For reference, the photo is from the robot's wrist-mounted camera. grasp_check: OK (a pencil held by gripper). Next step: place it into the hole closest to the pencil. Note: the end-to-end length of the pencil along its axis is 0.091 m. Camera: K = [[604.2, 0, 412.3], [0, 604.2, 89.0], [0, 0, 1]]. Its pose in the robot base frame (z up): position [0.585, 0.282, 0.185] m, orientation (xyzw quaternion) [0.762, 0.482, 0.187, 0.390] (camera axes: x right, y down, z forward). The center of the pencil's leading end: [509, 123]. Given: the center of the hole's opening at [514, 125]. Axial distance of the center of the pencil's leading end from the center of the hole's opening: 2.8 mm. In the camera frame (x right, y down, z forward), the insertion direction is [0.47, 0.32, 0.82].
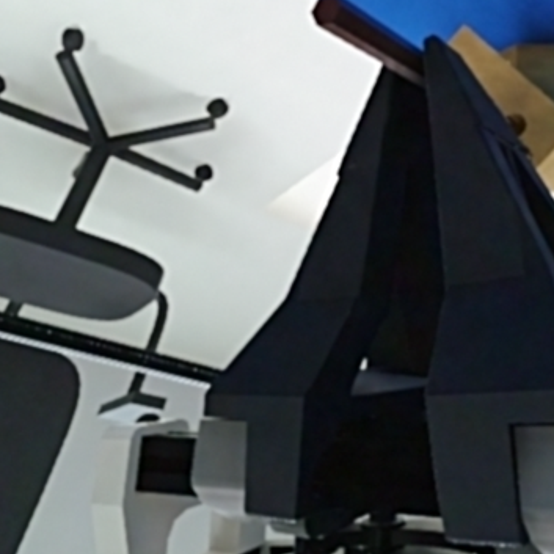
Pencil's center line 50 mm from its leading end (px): [432, 75]
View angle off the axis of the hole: 25°
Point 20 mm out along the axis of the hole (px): [490, 106]
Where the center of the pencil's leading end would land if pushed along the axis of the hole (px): [513, 125]
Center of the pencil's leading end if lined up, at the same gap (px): [511, 123]

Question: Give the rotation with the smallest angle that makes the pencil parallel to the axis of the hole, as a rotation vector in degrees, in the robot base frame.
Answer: [-1, -2, -2]

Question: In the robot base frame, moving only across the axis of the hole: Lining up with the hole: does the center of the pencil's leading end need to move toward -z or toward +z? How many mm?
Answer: 0 mm

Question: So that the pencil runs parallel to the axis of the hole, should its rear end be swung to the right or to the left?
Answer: Right

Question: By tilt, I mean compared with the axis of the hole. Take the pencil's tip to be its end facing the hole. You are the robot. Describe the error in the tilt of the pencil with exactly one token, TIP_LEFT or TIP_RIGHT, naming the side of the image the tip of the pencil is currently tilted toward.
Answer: TIP_RIGHT

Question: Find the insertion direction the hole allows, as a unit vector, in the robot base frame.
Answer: [0.95, 0.00, -0.31]
